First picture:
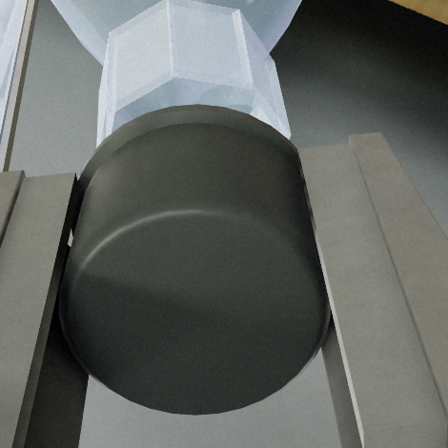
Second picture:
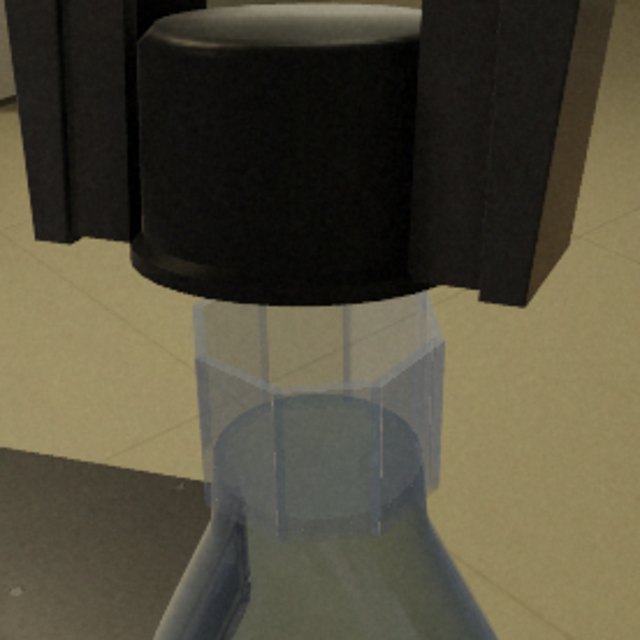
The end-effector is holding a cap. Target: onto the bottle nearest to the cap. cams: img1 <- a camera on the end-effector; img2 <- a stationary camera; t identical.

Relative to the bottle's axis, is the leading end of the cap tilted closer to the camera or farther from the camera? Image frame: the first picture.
Farther
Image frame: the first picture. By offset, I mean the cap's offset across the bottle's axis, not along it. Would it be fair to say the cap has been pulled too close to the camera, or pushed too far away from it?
pushed
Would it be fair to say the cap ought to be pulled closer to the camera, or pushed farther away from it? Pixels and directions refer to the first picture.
pulled
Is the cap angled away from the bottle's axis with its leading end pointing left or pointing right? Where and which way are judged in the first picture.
Right
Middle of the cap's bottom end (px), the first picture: (197, 219)
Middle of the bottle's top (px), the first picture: (193, 152)
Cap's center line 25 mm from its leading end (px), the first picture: (195, 319)
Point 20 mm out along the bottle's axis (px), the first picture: (199, 239)
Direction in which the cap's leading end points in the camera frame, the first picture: [-0.02, -0.51, 0.86]
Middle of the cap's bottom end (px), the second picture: (296, 253)
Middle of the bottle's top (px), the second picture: (315, 321)
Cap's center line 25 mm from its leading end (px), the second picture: (299, 29)
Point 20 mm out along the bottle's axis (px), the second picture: (310, 169)
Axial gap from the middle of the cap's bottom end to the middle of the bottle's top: 11.4 mm
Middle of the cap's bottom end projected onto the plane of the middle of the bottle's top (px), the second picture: (300, 338)
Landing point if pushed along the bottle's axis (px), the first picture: (194, 172)
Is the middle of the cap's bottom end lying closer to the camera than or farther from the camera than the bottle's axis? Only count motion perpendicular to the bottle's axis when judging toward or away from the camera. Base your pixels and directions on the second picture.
Closer
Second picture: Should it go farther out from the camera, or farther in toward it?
Farther out from the camera, 3.7 mm.
